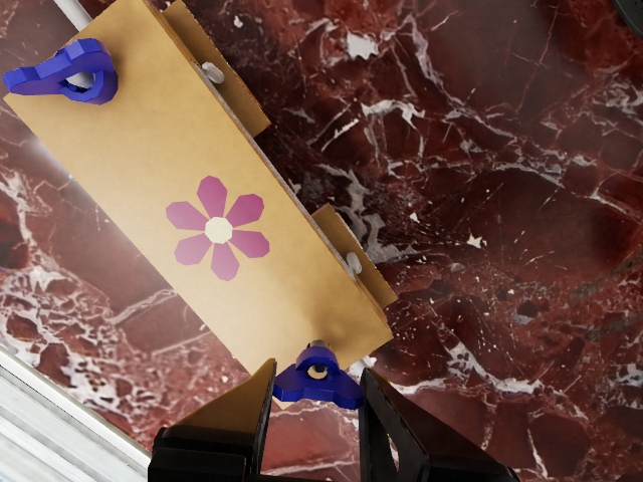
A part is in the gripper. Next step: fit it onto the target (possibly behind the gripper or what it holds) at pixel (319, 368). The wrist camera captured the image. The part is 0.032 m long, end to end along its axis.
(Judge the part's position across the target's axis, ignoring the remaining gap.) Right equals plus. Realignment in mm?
1.5 mm
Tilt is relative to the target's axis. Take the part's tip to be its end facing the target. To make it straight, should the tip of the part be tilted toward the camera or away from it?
The tip should be tilted 9° toward the camera.
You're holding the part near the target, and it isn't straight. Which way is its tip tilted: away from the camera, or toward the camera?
away
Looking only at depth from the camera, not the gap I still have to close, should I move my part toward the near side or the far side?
Toward the far side.
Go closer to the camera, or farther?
Farther.
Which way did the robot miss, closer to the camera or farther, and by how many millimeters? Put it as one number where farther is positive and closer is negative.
-2.7 mm
